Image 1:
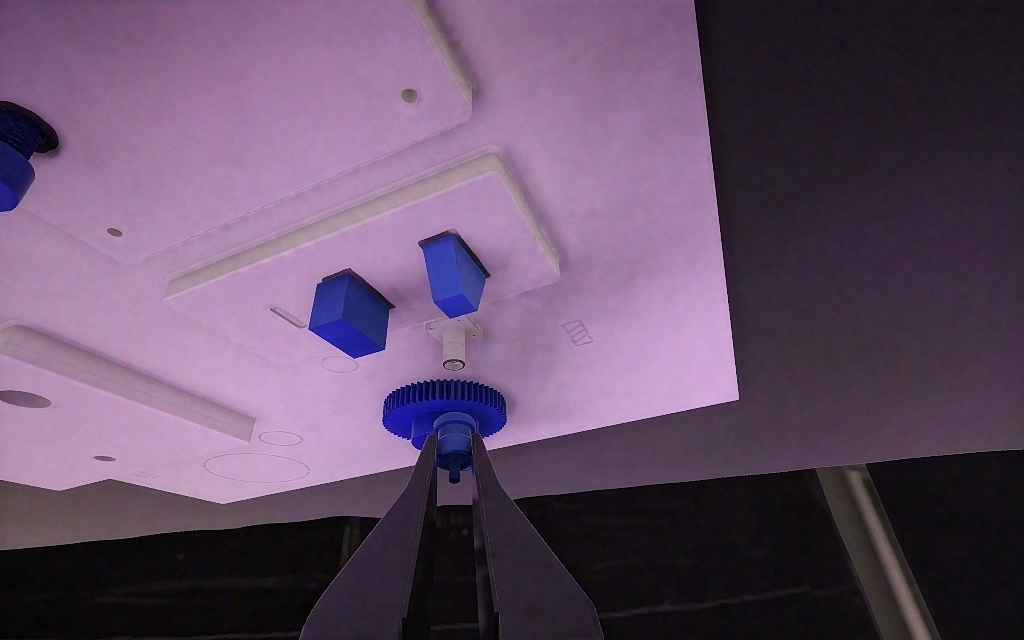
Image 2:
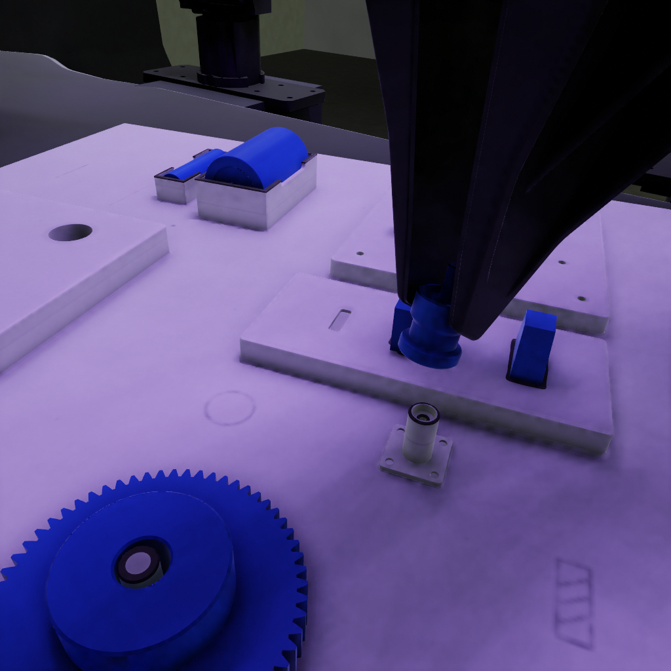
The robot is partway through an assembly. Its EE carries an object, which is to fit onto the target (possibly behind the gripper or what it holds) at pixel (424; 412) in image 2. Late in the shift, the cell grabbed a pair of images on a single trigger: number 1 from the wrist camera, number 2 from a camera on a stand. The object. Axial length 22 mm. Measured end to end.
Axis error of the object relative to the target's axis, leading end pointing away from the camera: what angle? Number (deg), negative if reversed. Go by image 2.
-11
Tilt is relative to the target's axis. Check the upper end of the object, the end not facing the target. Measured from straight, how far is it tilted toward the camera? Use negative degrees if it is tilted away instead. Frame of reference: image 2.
-11°
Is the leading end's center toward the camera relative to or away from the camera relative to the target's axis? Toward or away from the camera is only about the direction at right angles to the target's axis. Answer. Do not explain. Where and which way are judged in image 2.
toward
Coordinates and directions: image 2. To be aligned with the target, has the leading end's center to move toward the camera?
no
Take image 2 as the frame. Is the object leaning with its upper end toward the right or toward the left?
Its upper end is leaning toward the right.
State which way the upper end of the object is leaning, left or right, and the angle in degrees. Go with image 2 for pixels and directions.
Right, 7 degrees
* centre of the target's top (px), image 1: (454, 365)
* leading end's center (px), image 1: (454, 423)
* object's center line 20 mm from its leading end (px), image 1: (454, 474)
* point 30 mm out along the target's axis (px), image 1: (453, 443)
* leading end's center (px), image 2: (427, 353)
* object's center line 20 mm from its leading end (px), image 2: (453, 275)
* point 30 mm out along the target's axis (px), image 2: (442, 317)
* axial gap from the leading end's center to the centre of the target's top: 2.13 cm
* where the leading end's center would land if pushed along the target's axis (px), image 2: (416, 419)
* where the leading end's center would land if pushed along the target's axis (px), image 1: (454, 370)
